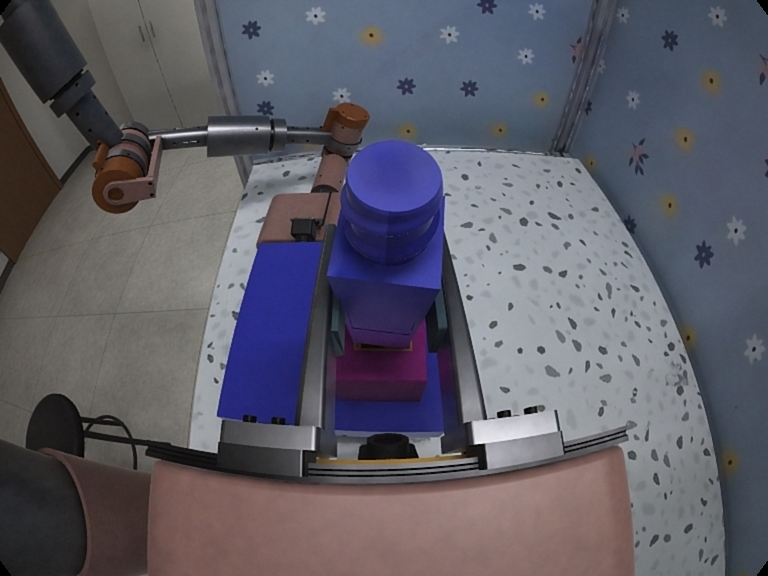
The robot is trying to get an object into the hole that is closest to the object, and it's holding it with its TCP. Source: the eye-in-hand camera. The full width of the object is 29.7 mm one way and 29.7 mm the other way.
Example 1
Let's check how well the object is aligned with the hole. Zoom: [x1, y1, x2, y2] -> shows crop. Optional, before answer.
[210, 140, 460, 390]
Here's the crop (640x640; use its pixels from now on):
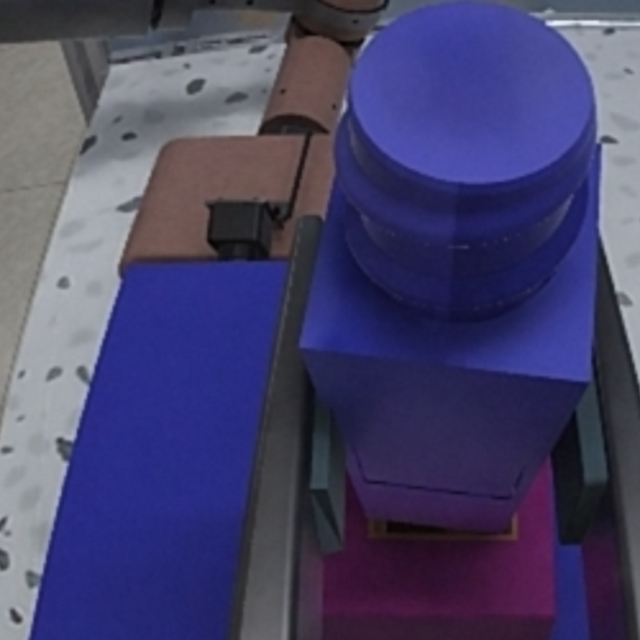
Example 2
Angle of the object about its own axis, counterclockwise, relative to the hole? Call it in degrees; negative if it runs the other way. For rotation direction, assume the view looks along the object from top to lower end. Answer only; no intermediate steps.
-6
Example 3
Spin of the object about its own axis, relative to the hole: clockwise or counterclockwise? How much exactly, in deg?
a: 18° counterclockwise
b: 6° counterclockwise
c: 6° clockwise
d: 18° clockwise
c
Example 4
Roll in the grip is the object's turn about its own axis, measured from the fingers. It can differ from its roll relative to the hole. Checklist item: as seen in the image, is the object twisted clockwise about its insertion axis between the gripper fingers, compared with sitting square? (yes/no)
Yes
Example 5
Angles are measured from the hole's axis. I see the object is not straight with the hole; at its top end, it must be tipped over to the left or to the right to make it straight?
It must be tipped to the left.
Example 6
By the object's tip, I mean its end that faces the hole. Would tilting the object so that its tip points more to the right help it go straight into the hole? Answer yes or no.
yes
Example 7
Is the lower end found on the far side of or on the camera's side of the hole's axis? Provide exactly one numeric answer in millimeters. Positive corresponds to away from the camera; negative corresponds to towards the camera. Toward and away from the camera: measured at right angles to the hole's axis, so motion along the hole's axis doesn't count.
0
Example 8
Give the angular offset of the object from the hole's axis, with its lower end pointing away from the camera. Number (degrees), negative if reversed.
+14
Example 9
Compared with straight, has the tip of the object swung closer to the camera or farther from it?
farther
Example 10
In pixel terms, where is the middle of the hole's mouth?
[444, 472]
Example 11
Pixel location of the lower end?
[443, 460]
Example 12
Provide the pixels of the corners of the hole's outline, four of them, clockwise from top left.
[381, 414], [509, 415], [511, 534], [373, 532]
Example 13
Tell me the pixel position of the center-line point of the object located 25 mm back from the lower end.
[445, 428]
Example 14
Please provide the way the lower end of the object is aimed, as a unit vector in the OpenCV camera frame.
[-0.02, 0.33, 0.94]
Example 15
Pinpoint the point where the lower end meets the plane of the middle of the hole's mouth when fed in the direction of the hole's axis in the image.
[444, 473]
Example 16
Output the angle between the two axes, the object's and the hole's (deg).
14
